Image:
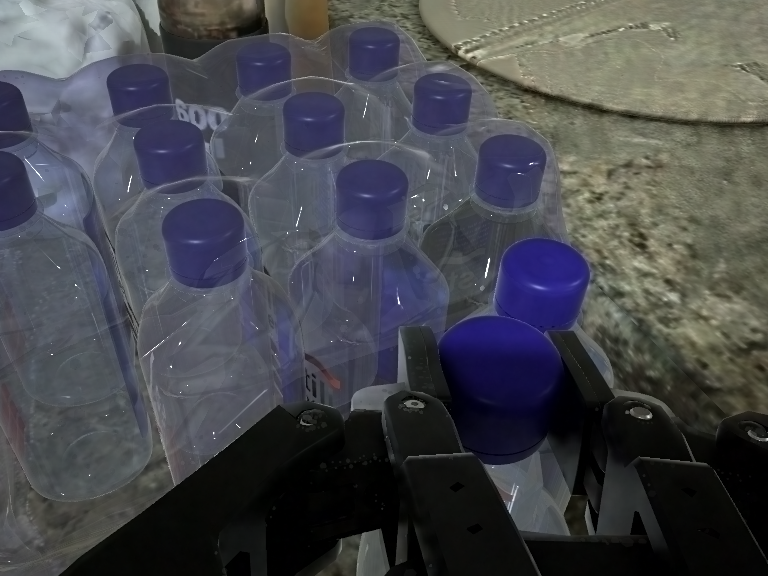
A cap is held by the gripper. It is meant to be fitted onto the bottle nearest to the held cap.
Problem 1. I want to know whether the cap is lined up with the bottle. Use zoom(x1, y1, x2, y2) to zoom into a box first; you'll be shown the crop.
zoom(430, 340, 650, 560)
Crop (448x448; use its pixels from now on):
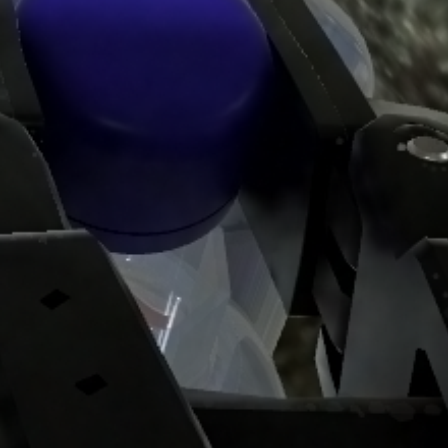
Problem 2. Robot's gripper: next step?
Move the cap 5 mm to the right and 5 mm toward the viewer. Then push it straight on.
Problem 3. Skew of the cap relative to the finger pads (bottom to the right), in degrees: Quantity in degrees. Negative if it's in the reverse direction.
0
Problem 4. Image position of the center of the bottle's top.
(133, 253)
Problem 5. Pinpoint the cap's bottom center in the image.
(115, 148)
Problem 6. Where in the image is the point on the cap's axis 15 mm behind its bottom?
(137, 64)
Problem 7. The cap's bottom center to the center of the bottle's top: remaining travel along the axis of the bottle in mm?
11 mm
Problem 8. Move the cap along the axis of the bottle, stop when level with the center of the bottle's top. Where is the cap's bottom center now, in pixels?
(102, 207)
